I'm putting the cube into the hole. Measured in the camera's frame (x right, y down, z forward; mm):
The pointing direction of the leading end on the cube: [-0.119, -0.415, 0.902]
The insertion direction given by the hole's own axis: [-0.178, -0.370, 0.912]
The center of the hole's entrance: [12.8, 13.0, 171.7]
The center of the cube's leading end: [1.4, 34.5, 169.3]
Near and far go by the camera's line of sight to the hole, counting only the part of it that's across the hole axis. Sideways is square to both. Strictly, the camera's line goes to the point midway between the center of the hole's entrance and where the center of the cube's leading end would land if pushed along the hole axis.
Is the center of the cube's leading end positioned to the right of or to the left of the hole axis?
left
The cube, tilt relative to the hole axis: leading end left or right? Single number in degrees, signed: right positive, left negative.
4.1
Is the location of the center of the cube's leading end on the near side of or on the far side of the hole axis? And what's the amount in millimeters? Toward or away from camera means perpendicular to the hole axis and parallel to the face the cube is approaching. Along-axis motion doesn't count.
far side, 13.0 mm
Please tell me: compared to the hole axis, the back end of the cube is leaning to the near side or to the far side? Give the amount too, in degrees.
far side, 1.2°
